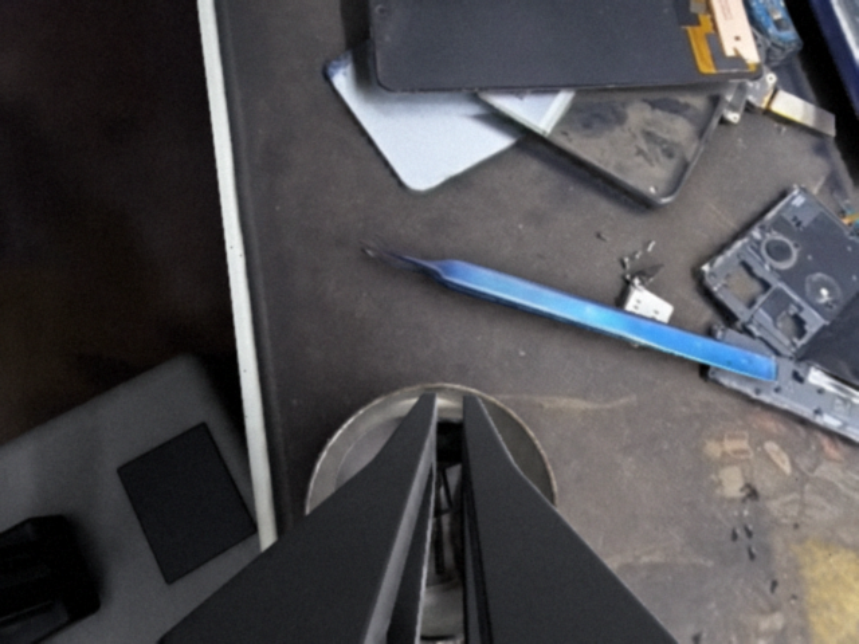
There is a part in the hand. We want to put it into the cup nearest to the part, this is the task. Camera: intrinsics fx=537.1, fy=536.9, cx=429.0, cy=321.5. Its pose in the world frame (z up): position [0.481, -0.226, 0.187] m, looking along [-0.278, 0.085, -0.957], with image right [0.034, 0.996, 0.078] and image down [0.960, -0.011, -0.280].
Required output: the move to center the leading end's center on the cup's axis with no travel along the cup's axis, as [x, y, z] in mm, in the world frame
[15.2, -4.0, 0.0]
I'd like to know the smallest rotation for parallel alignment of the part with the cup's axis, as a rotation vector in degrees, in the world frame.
[-6, -15, 0]
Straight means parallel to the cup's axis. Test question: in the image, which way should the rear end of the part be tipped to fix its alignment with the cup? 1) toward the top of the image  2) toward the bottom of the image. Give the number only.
1
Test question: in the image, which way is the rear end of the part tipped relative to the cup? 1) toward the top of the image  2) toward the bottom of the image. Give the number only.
2
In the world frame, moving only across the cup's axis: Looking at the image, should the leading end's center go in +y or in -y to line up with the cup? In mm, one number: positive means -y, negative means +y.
4.0
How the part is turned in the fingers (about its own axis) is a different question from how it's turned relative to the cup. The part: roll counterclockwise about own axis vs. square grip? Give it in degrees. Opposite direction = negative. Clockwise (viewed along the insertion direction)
0.3
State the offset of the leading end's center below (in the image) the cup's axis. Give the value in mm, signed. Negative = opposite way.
-15.3
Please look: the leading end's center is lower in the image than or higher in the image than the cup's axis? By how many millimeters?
Higher, 15.3 mm
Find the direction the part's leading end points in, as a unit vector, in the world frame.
[-0.26, 0.10, -0.96]
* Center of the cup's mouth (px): (433, 506)
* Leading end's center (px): (449, 436)
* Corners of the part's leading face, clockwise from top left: (433, 417), (465, 417), (464, 456), (432, 455)
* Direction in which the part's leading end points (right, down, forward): [0.02, 0.02, 1.00]
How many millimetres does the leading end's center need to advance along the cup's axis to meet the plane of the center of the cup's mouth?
Unclear when looking along the axis: roughly 0 to 4 mm. A look from the side would help.
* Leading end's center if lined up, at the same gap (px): (434, 506)
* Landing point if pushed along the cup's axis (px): (448, 437)
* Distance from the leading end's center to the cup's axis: 15.7 mm
